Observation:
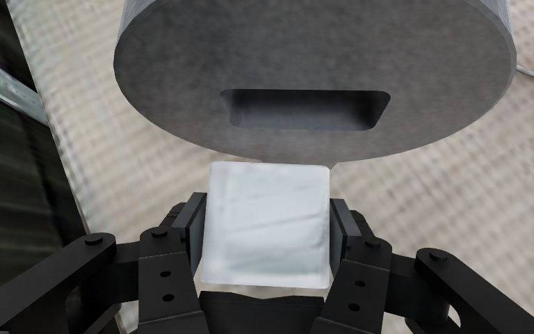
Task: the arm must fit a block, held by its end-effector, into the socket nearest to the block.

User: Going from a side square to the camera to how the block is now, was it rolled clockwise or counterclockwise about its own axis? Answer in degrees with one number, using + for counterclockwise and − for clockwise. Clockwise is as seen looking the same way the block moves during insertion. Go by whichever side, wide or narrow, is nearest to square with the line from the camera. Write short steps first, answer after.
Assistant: Across its leading end, its midline runs from (213, 167) to (326, 171)
Square to the camera, that would run from (213, 166) to (326, 172)
So it's rolled about 1° counterclockwise
=> 1

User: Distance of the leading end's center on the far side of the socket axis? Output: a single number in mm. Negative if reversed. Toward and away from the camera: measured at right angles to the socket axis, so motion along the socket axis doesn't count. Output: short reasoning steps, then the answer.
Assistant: Leading end at (269, 169), socket at (302, 112)
Gap along the axis ≈ 11.9 mm
Pushed straight in, it lands at (270, 145)
Its miss has a component of 33.7 px to the far side
Scale that way ≈ 0.93 px/mm
Offset = 33.7 / 0.93 = 36.2 mm
=> 36.2

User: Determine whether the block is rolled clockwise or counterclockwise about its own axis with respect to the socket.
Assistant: clockwise

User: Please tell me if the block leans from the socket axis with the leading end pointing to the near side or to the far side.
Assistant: near side

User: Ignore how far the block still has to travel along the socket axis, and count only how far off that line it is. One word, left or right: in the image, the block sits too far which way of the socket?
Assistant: left

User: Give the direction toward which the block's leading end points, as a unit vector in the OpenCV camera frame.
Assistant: [0.05, -0.97, 0.23]
